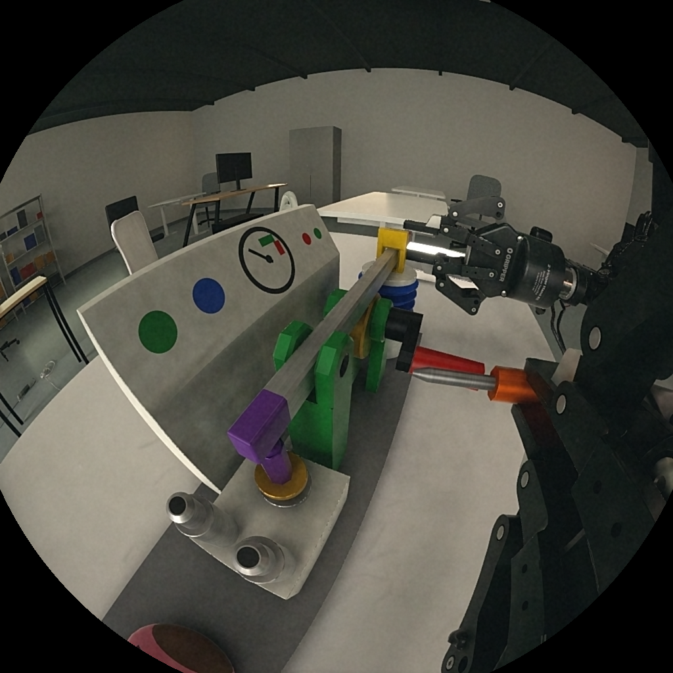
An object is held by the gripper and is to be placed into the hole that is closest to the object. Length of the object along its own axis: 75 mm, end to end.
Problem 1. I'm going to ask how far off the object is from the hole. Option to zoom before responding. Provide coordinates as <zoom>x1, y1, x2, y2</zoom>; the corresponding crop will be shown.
<zoom>270, 290, 490, 510</zoom>
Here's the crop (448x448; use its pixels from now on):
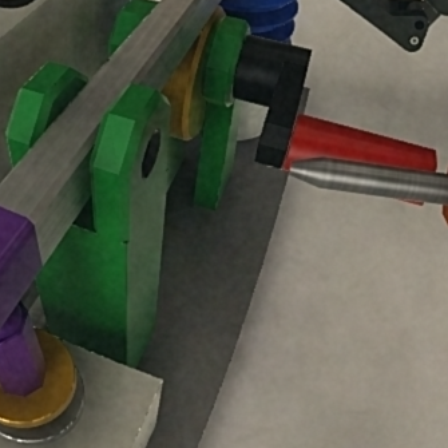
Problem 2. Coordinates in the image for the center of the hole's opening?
[151, 154]
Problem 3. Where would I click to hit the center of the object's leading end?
[289, 167]
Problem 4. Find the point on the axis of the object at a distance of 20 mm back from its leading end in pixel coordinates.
[391, 182]
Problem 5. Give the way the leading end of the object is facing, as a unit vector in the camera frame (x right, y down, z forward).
[-0.95, -0.13, 0.28]
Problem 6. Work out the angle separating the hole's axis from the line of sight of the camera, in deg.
75
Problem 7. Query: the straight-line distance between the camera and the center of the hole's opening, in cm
10.2 cm
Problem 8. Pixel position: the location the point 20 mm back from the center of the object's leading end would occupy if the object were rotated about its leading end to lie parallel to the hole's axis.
[389, 195]
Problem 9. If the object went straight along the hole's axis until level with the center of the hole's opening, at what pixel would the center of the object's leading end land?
[159, 130]
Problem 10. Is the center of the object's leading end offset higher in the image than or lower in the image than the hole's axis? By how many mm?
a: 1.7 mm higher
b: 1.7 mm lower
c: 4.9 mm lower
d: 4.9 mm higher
d
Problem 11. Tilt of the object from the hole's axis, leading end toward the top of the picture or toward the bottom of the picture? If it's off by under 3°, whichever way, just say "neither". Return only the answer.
Down
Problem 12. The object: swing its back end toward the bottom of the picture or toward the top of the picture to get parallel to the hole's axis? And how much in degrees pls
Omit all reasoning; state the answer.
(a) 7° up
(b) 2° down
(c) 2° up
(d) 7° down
d
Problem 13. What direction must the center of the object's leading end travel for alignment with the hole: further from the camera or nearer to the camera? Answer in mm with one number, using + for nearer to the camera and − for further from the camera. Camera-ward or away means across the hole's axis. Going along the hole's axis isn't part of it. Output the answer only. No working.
1.0
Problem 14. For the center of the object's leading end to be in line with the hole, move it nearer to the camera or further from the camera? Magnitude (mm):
1.0 mm nearer
